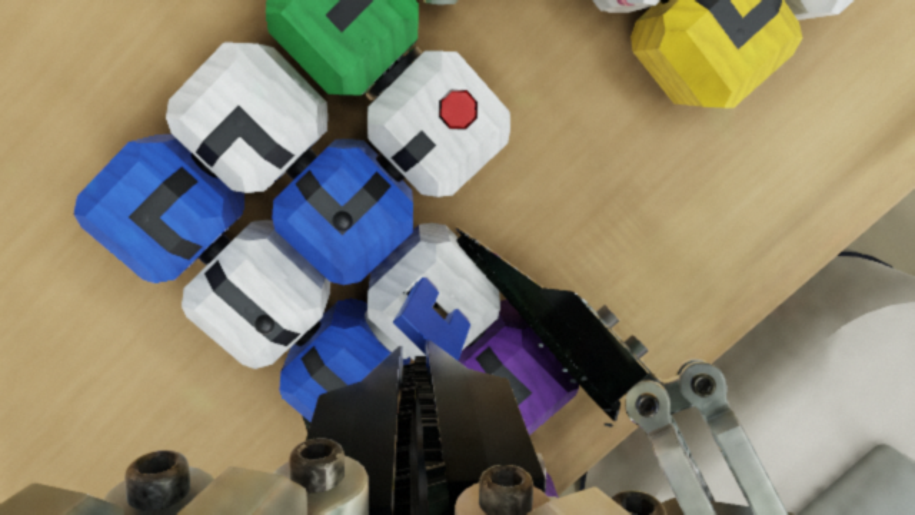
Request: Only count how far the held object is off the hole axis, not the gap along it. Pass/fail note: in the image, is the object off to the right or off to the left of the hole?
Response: Off to the right
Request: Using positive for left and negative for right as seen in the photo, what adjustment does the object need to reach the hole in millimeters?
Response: +3.0 mm
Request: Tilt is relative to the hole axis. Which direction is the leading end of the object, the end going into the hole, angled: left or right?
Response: right
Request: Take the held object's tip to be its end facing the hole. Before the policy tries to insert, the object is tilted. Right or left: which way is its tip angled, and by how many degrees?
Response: Right, 15.6 degrees
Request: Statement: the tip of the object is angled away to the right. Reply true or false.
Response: true
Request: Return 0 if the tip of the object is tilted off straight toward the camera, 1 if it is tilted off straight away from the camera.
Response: 0
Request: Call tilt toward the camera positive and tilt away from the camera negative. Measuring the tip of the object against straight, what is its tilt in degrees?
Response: +4.3°
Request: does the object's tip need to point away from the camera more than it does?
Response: yes
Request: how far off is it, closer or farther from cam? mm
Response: closer, 5.8 mm
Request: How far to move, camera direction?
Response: 5.8 mm away from the camera.
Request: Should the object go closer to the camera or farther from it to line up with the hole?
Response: Farther
